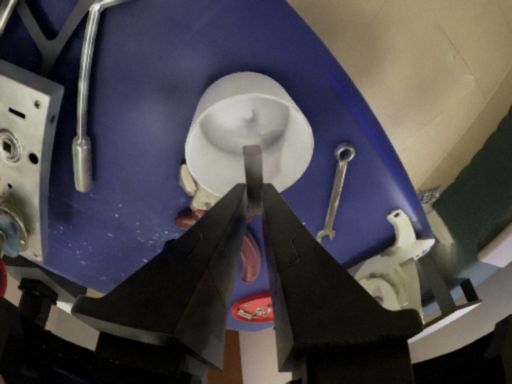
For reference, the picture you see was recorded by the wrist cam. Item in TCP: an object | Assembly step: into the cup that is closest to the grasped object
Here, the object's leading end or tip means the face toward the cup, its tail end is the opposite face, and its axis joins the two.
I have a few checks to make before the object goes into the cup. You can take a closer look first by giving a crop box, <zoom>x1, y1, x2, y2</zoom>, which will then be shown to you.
<zoom>150, 20, 420, 290</zoom>
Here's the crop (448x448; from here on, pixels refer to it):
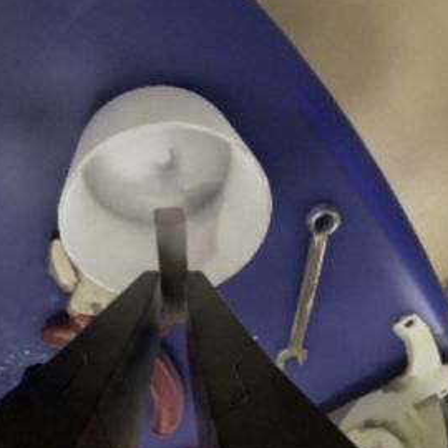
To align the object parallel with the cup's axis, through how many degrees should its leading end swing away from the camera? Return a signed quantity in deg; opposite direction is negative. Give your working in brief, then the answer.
If it were straight, the object would be seen about 40° from end-on
It's seen about 40° from end-on
Its tail end leans 40 - 40 = 0°
Answer: 0
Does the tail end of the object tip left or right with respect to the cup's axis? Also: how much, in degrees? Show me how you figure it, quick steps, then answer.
Leading end at (171, 261)
10 mm back along its center line: (175, 287)
If it were straight, that would be at (175, 288)
The difference has a component of 0.4 px right
At about 4.2 px/mm, that's 0.4 / 4.2 = 0.1 mm
Its tail end leans asin(0.1 / 10) = 1° that way, so its leading end points left
Answer: Right, 1°
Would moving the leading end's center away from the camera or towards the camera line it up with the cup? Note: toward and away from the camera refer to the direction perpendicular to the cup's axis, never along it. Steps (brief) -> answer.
Leading end at (171, 261), cup at (166, 224)
Gap along the axis ≈ 24.1 mm
Pushed straight in, it lands at (164, 210)
Its miss has a component of 14.5 px towards the camera
Scale that way ≈ 2.69 px/mm
Offset = 14.5 / 2.69 = 5.4 mm
Answer: Away
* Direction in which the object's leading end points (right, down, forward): [-0.11, -0.67, 0.73]
